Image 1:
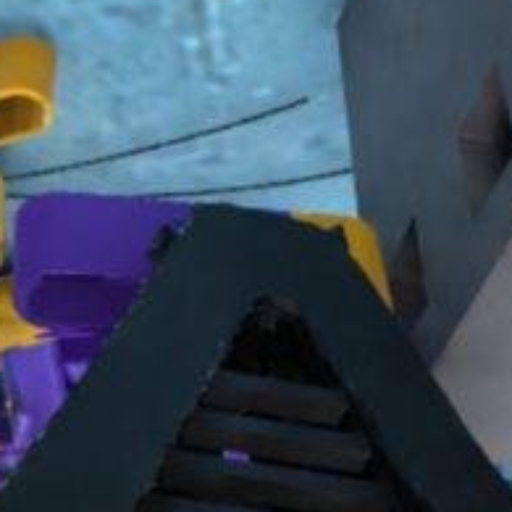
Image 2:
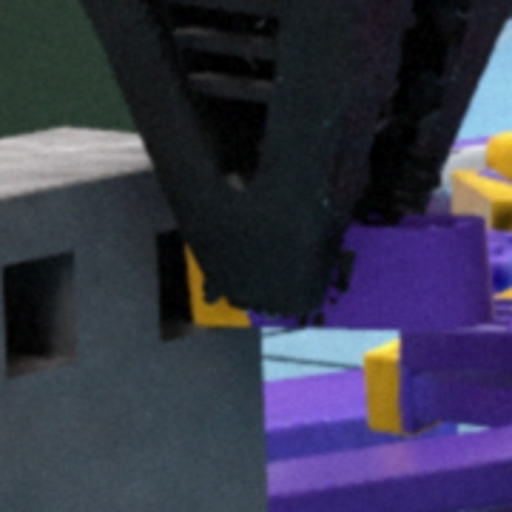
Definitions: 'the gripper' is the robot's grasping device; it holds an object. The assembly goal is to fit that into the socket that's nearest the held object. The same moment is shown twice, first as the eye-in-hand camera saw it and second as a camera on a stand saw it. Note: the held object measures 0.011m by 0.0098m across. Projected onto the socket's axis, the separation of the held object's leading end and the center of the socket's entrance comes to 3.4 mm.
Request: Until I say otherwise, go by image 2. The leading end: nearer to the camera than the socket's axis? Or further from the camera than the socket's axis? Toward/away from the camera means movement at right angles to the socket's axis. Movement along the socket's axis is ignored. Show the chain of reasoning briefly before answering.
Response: Image 2: leading end at (199, 268), socket at (192, 280)
Image 1: leading end at (383, 287), socket at (404, 289)
Let g be the gap along the axis, d the offset away from image 2's camera, and s the offset downward in image 2
s ≈ -1.4 mm
In image 2 it looks 0.7 mm out along the axis: 0.74 g + 0.67 d = 0.7
In image 1 it looks 2.2 mm out along the axis: 0.95 g + 0.29 d + 0.14 s = 2.2
Solving: g = 3.3 mm, d = -2.6 mm
Answer: Nearer

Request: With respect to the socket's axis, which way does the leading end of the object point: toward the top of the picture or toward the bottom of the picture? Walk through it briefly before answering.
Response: Leading end at (199, 268)
30 mm back along its center line: (406, 272)
If it were straight, that would be at (408, 292)
The difference has a component of 19.4 px toward the top of the picture
At about 9.4 px/mm, that's 19.4 / 9.4 = 2.1 mm
Its tail end leans asin(2.1 / 30) = 4° that way, so its leading end points toward the bottom of the picture
Answer: Down

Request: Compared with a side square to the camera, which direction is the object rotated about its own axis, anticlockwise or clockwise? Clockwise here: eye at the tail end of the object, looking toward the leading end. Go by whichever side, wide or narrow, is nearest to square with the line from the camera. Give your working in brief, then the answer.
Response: Across its leading end, its midline runs from (194, 219) to (204, 318)
Square to the camera, that would run from (201, 218) to (198, 318)
So it's rolled about 10° anticlockwise
Answer: Anticlockwise
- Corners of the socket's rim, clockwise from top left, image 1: (414, 215), (427, 304), (393, 364), (382, 276)
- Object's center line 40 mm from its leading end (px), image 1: (15, 256)
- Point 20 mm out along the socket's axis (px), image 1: (228, 264)
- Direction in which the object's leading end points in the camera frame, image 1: [0.98, 0.09, 0.17]
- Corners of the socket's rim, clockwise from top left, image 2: (156, 233), (223, 218), (227, 327), (160, 343)
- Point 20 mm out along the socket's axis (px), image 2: (328, 296)
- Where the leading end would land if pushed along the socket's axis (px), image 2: (177, 266)
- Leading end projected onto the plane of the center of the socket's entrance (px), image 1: (413, 291)
